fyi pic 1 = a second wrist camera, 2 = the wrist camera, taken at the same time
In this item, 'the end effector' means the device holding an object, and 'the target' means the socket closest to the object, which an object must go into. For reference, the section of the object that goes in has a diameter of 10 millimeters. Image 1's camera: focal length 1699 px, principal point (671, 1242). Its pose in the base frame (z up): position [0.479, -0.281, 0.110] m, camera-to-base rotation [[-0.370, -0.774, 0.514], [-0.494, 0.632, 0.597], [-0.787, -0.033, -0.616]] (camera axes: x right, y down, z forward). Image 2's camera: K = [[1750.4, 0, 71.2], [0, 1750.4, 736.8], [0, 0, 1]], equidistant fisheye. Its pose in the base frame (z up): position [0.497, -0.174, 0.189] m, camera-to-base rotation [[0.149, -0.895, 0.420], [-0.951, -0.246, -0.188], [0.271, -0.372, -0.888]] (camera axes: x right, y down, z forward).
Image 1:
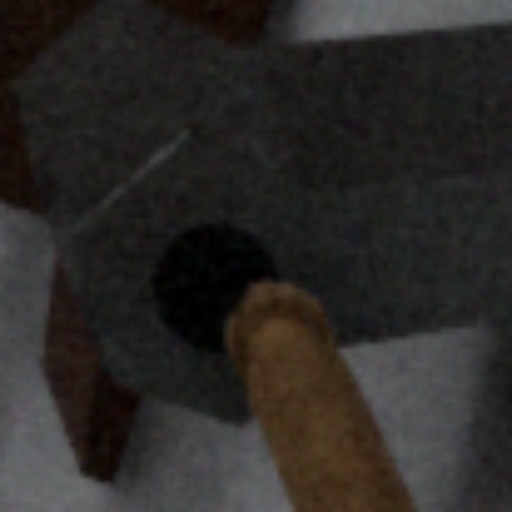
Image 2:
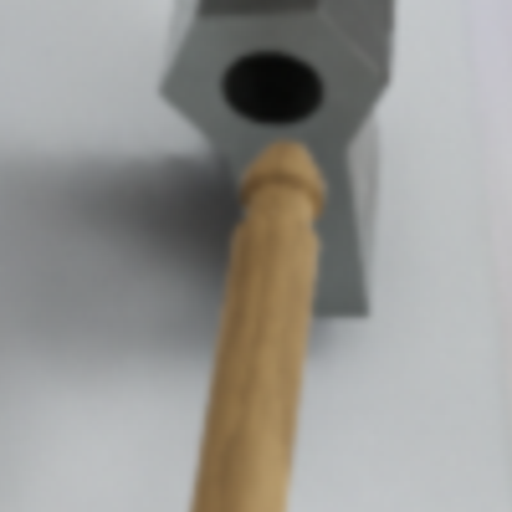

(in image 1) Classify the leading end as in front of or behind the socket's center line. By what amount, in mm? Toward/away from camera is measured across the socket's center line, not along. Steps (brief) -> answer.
Image 1: leading end at (266, 310), socket at (217, 291)
Image 2: leading end at (287, 157), socket at (272, 89)
Let g be the gap along the axis, d the offset away from image 1's camera, and s the offset to the right in image 1
s ≈ 3.5 mm
In image 1 it looks 3.2 mm out along the axis: 0.46 g + 0.89 d - 0.02 s = 3.2
In image 2 it looks 8.1 mm out along the axis: 0.68 g + 0.37 d + 0.63 s = 8.1
Solving: g = 9.3 mm, d = -1.1 mm
Answer: In front, 1.1 mm
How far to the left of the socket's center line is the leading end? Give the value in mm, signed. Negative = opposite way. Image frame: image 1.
-3.5
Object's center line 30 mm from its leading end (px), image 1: (341, 481)
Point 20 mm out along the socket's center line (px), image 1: (266, 392)
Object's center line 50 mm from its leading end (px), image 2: (242, 485)
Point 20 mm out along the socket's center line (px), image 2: (259, 203)
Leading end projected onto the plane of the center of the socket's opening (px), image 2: (292, 105)
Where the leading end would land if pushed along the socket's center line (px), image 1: (243, 265)
